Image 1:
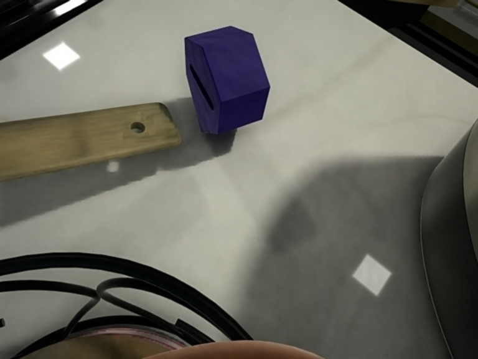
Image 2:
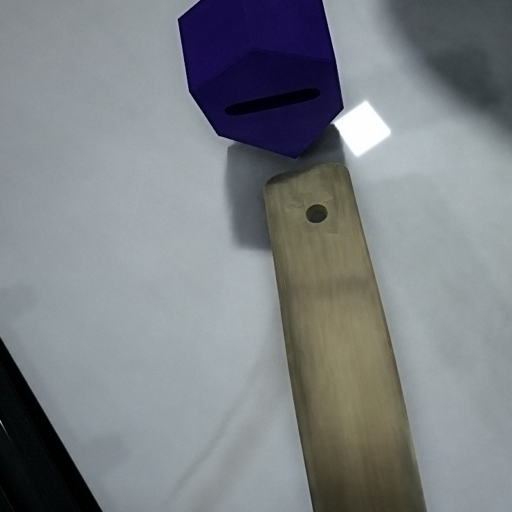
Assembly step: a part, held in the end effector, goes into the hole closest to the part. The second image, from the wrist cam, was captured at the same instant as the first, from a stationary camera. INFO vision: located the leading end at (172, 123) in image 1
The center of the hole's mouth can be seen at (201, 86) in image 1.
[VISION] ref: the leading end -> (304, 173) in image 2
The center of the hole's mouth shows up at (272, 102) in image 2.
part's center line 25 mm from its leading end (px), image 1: (119, 131)
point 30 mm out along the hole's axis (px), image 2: (291, 198)
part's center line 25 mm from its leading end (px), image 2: (317, 240)
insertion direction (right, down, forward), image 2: [-0.21, -0.95, 0.21]
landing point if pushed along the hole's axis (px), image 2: (295, 125)
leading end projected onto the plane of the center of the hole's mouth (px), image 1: (204, 112)

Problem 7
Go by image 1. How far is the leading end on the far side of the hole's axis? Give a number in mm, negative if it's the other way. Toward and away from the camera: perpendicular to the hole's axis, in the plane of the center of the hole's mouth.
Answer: 9

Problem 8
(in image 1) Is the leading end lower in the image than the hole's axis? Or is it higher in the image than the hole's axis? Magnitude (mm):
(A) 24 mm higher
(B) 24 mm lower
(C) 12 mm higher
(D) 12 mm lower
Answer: D

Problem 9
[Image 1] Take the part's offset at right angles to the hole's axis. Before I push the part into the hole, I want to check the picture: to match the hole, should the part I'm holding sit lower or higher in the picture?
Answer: higher

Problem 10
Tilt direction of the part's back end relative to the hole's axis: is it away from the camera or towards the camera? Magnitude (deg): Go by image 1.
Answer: 13 degrees towards

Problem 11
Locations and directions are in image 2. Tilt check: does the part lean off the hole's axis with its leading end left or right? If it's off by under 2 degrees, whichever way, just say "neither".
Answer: neither
